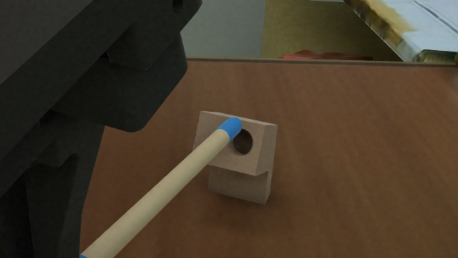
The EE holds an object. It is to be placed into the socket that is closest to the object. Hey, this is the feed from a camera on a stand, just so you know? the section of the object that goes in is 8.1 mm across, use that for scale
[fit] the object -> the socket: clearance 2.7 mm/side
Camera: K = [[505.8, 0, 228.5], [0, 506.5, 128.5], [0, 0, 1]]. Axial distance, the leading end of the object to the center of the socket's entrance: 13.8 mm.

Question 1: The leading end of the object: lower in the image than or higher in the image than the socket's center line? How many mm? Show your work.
Leading end at x=236, y=123, socket at x=239, y=142
Gap along the axis ≈ 13.8 mm
Pushed straight in, it lands at x=243, y=123
Its miss has a component of 19.0 px toward the top of the picture
Scale that way ≈ 2.07 px/mm
Offset = 19.0 / 2.07 = 9.2 mm
=> higher, 9.2 mm
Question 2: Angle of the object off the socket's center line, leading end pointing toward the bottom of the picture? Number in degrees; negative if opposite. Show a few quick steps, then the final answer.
Leading end at x=236, y=123
50 mm back along its center line: x=178, y=178
If it were straight, that would be at x=199, y=122
The difference has a component of 56.5 px toward the bottom of the picture
At about 2.7 px/mm, that's 56.5 / 2.7 = 20.9 mm
Its rear end leans asin(20.9 / 50) = 25° that way, so its leading end points toward the top of the picture
=> -25
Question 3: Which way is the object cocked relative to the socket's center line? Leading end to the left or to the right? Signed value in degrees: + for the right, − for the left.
12
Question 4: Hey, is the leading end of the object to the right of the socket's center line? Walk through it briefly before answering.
Leading end at x=236, y=123, socket at x=239, y=142
Gap along the axis ≈ 13.8 mm
Pushed straight in, it lands at x=243, y=123
Its miss has a component of 4.2 px to the right
Scale that way ≈ 2.0 px/mm
Offset = 4.2 / 2.0 = 2.1 mm
=> yes
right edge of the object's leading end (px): x=243, y=123
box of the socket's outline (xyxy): [226, 128, 252, 155]
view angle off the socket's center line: 15 degrees
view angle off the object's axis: 37 degrees
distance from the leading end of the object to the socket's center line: 9.4 mm
